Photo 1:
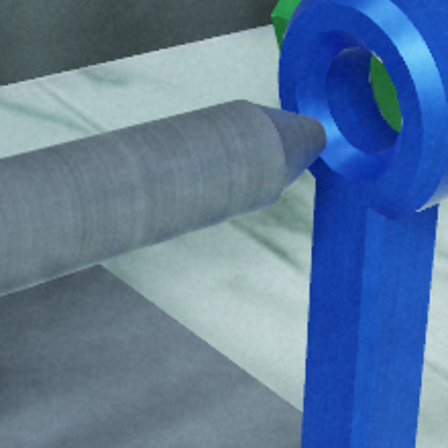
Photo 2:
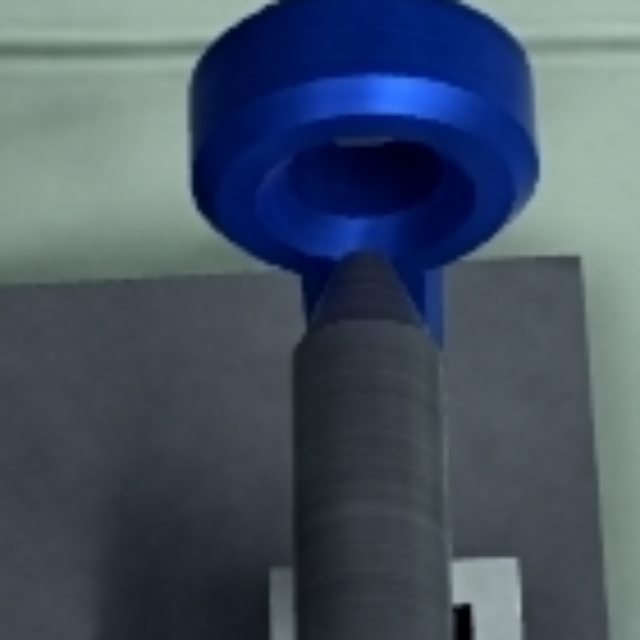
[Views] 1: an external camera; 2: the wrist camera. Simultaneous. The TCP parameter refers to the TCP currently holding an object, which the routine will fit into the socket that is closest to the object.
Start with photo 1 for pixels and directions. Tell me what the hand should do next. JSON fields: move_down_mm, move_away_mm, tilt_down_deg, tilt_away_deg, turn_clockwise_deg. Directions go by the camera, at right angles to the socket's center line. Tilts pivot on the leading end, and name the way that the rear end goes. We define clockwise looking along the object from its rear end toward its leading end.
{"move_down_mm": -1.9, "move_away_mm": -1.7, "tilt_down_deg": 3, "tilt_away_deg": 1, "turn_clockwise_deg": 0}
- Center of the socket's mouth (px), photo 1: [346, 106]
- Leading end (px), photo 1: [316, 135]
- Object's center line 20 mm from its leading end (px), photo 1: [164, 179]
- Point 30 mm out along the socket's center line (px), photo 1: [115, 185]
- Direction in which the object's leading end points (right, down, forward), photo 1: [0.66, -0.19, 0.72]
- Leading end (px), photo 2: [363, 261]
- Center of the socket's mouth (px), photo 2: [365, 201]
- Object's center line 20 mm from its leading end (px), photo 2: [369, 479]
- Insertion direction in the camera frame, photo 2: [-0.03, -0.93, 0.36]
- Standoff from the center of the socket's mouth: 4 mm
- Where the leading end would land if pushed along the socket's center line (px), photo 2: [361, 218]
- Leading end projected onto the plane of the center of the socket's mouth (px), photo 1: [343, 125]
